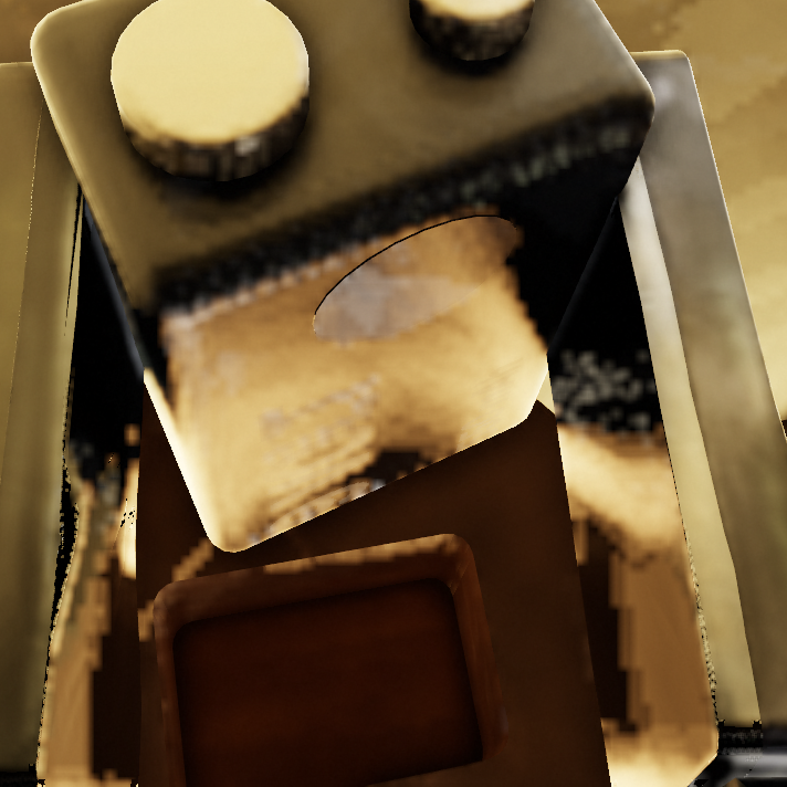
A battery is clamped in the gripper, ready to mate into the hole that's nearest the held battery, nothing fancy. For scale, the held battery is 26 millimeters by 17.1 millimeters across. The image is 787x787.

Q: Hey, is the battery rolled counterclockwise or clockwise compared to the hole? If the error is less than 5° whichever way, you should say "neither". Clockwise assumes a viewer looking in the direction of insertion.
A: Counterclockwise
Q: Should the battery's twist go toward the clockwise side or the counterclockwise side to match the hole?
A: clockwise
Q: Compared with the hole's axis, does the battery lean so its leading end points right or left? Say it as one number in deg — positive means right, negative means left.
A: +1
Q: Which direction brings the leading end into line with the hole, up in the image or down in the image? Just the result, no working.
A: Down
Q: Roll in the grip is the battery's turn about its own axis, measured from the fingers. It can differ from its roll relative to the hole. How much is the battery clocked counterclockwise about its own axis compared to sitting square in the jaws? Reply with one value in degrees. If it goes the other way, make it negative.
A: +22
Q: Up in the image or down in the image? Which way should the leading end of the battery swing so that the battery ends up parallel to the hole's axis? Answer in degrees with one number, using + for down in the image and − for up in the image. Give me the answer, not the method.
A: 0
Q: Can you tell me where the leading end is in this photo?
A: [337, 393]
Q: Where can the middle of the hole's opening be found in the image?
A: [329, 668]
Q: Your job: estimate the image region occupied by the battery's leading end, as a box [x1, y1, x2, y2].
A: [138, 243, 536, 565]
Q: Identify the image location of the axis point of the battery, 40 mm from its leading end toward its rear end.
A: [344, 112]
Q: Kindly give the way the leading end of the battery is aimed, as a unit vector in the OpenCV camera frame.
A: [-0.08, 0.46, 0.88]
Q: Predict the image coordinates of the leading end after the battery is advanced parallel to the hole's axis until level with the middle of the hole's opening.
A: [333, 466]
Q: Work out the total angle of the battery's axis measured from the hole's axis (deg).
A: 1°
